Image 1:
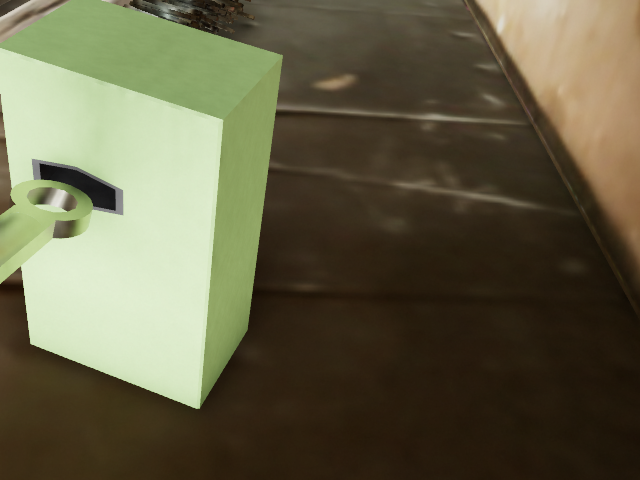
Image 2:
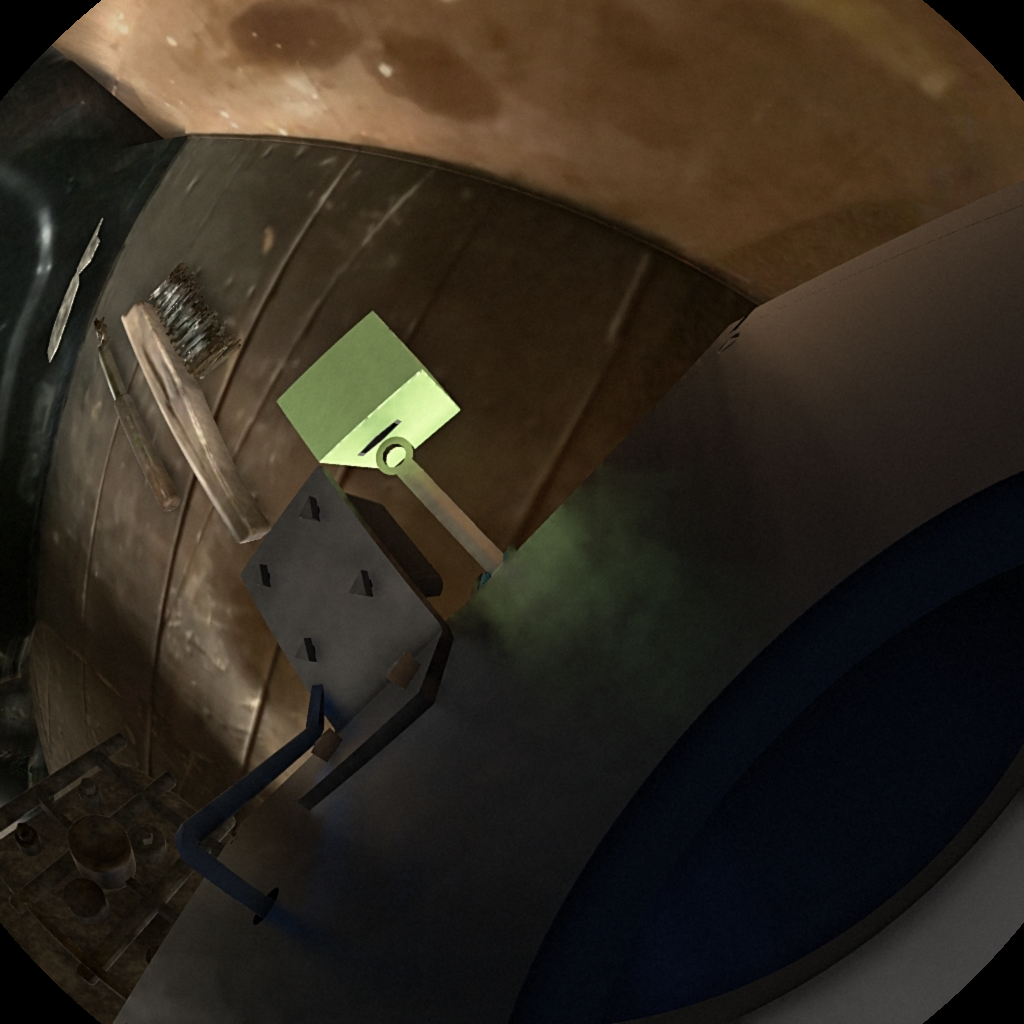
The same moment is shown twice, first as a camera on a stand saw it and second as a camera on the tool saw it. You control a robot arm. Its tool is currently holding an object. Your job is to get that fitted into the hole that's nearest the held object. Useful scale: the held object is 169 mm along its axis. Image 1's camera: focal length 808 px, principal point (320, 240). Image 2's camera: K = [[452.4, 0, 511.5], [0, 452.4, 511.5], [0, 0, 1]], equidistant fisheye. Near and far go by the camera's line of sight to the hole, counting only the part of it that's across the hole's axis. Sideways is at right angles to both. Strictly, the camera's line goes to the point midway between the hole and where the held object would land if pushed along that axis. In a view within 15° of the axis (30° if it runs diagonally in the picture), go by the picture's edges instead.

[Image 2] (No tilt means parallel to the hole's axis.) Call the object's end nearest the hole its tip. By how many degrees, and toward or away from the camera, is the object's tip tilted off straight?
14 degrees, away from the camera.
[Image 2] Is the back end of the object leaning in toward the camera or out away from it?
toward
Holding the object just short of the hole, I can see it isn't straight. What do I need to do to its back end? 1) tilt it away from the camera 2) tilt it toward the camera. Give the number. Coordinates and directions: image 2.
1
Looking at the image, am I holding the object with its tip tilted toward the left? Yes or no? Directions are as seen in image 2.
Yes
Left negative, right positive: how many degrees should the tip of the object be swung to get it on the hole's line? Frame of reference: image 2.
4°
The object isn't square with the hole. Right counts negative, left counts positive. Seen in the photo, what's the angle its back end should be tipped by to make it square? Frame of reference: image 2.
4°
